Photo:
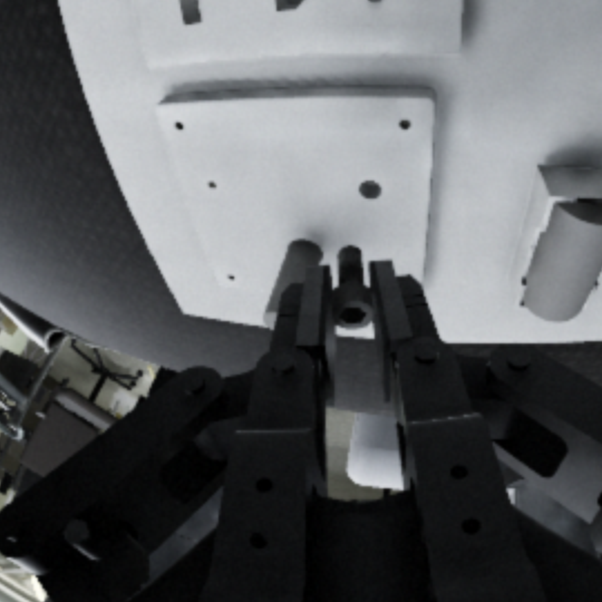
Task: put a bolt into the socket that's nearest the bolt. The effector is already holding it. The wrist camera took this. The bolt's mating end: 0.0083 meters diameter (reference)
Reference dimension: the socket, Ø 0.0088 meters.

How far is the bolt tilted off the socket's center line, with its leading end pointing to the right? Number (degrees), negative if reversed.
-10
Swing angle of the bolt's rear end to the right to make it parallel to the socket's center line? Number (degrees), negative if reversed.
-10
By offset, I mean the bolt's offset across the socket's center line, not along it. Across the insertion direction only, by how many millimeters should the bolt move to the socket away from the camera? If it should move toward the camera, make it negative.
-5.0 mm
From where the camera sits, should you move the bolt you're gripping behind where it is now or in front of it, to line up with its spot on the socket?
In front
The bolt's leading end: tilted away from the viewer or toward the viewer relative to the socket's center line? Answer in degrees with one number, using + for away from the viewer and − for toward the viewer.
8
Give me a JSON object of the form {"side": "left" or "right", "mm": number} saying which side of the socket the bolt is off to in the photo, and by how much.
{"side": "left", "mm": 2.8}
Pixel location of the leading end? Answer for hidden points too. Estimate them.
(349, 254)
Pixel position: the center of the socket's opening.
(370, 190)
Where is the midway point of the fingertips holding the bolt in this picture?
(352, 302)
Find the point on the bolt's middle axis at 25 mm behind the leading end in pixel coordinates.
(352, 307)
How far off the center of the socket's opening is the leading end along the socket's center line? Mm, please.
31.4 mm
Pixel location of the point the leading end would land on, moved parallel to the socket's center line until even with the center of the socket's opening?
(361, 198)
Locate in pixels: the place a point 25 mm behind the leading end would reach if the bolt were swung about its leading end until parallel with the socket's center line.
(337, 312)
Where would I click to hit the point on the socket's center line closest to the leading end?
(359, 245)
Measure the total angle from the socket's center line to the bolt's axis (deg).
12°
